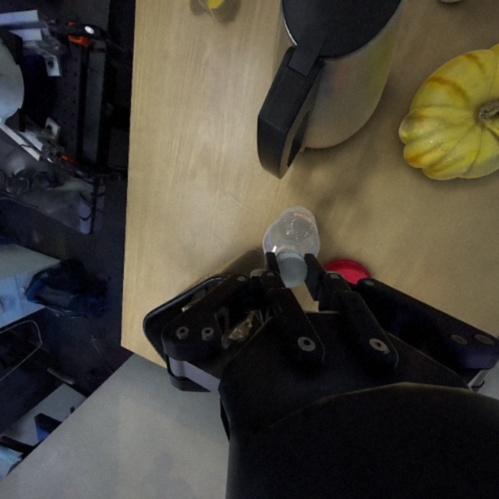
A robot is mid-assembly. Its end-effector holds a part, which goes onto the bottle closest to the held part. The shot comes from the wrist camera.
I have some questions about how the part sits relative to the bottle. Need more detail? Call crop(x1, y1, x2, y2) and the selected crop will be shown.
crop(250, 200, 350, 300)
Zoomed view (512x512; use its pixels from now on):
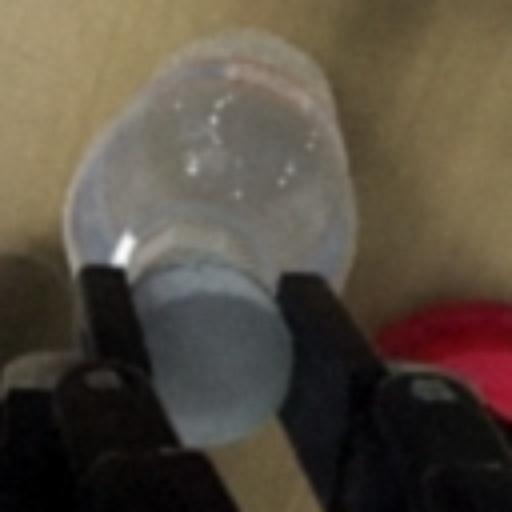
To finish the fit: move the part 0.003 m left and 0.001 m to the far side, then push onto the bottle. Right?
No. Tilt the part's back end 15.1° left, pivoting on its leading end. Then make that move, and slide it straight on.
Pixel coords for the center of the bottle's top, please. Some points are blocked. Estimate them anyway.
[185, 298]
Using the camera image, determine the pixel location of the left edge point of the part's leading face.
[106, 321]
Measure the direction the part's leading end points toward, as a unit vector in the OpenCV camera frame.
[0.01, -0.37, 0.93]
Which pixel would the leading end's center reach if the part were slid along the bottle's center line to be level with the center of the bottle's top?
[203, 295]
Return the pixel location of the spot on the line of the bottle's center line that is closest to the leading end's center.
[173, 339]
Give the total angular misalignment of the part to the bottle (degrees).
15.2
